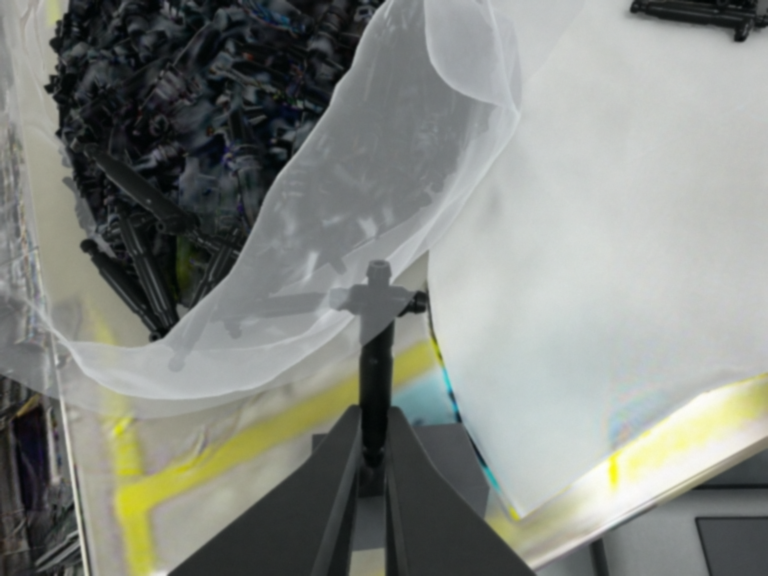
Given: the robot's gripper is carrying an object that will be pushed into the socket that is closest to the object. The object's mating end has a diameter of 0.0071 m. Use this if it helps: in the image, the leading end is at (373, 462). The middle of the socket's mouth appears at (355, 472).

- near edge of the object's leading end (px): (373, 471)
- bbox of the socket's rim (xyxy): [338, 459, 372, 487]
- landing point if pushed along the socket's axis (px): (373, 467)
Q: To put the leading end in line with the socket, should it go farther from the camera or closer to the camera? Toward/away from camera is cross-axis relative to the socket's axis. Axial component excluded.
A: closer
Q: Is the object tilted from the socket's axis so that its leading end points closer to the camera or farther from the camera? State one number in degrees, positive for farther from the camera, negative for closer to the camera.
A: 0
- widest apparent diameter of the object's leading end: 21 px
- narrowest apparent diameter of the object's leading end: 17 px
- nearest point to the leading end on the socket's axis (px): (355, 468)
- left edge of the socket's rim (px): (338, 473)
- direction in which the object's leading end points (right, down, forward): [-0.03, 0.91, 0.42]
